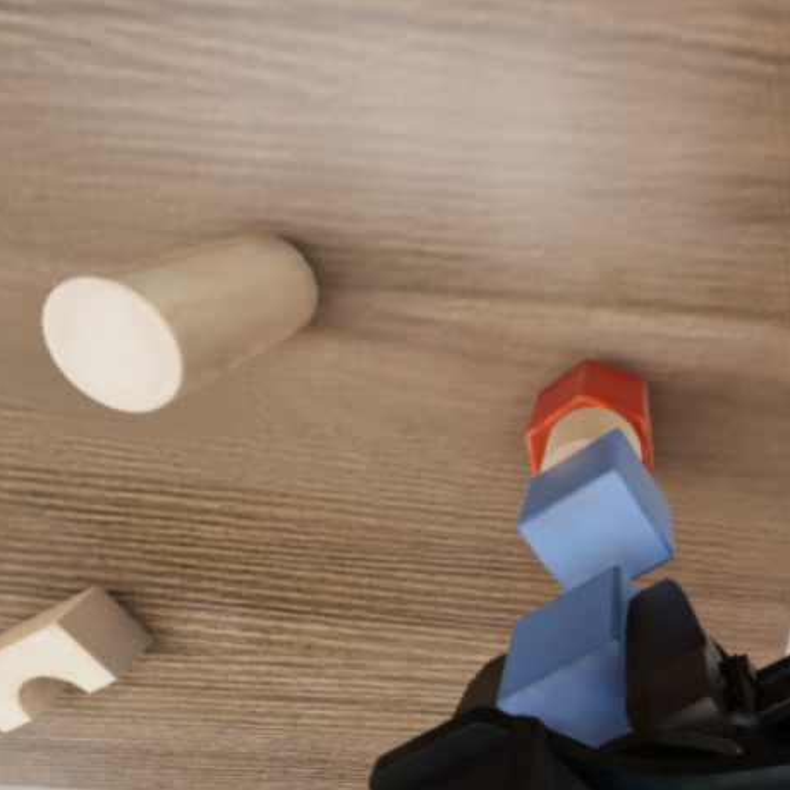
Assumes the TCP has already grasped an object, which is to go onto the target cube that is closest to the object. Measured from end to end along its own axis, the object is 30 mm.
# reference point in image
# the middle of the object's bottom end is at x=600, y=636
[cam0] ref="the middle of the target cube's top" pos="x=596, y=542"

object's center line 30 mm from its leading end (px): x=595, y=722
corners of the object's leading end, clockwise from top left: x=511, y=621, x=618, y=560, x=686, y=652, x=585, y=704
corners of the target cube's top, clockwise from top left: x=512, y=526, x=617, y=465, x=677, y=558, x=577, y=611
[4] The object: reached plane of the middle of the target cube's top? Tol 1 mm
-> no
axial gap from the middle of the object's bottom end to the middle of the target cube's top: 22.8 mm
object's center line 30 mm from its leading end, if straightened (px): x=594, y=719
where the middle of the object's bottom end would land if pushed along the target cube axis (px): x=604, y=587
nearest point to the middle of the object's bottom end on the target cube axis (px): x=591, y=589
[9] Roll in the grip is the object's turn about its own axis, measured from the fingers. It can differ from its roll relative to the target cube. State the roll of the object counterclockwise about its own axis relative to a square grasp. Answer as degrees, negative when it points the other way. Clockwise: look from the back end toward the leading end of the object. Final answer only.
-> 0
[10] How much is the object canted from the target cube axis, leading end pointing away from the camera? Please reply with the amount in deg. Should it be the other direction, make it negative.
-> -1
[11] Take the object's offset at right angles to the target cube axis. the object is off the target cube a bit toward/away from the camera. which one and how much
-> away, 12.4 mm
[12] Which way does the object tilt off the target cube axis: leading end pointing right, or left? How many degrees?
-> 0°
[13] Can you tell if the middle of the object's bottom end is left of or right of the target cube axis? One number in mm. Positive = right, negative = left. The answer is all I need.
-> 2.9
